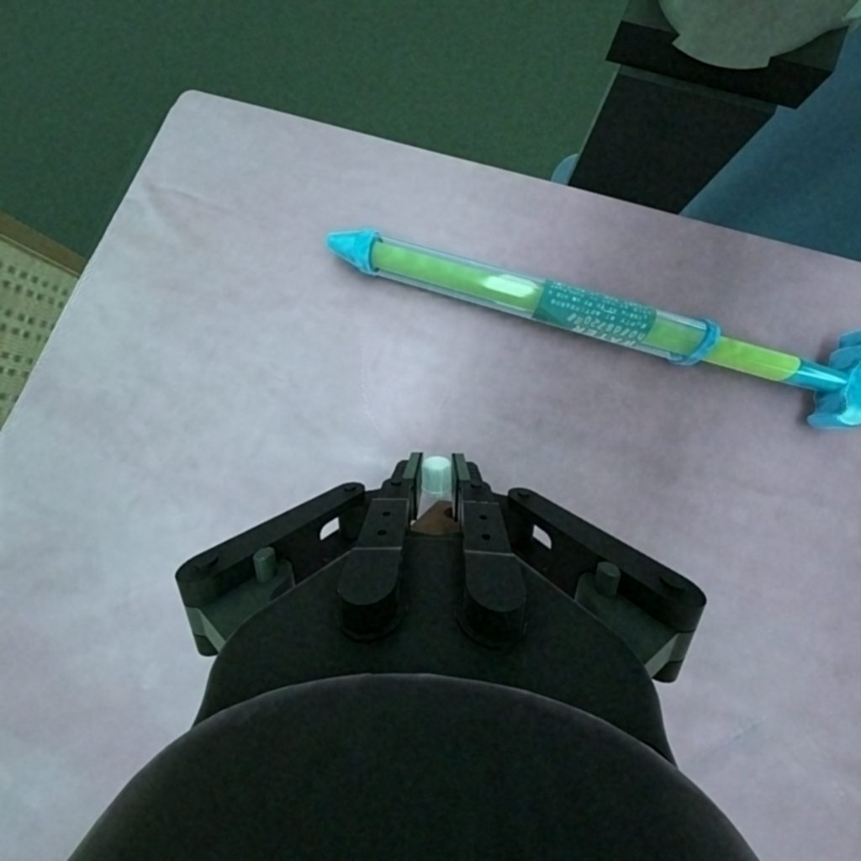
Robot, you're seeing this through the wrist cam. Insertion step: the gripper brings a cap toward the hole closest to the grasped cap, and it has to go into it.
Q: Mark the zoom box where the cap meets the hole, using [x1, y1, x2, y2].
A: [380, 420, 500, 540]
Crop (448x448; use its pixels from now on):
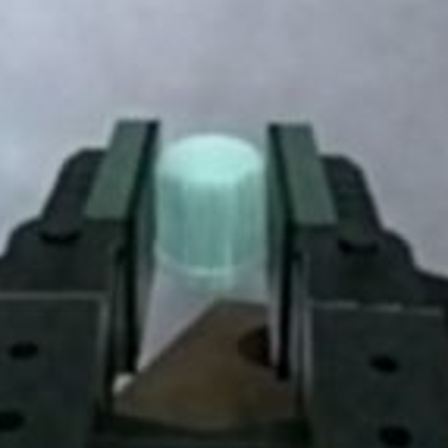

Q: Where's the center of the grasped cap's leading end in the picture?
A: (211, 255)

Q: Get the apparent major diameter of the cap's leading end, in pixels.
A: 116 px

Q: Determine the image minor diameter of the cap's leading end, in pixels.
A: 66 px

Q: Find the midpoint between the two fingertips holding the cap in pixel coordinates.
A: (211, 197)

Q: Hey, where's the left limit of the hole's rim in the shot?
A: (236, 346)

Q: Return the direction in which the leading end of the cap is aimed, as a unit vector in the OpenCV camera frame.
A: [0.03, 0.93, 0.36]

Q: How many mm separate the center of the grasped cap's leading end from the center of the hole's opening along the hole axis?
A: 15.8 mm

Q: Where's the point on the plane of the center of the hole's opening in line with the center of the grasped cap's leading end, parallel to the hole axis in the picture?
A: (216, 355)

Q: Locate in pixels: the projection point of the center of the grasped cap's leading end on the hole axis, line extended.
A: (291, 246)

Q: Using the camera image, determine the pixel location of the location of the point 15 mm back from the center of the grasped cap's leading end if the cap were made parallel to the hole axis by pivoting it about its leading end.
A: (207, 158)

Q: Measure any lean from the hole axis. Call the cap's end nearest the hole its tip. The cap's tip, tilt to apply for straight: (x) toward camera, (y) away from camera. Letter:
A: x

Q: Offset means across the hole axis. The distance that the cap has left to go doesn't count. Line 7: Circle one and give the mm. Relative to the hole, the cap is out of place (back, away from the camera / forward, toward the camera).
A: Forward, toward the camera, 3.3 mm

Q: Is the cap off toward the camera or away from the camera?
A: toward the camera
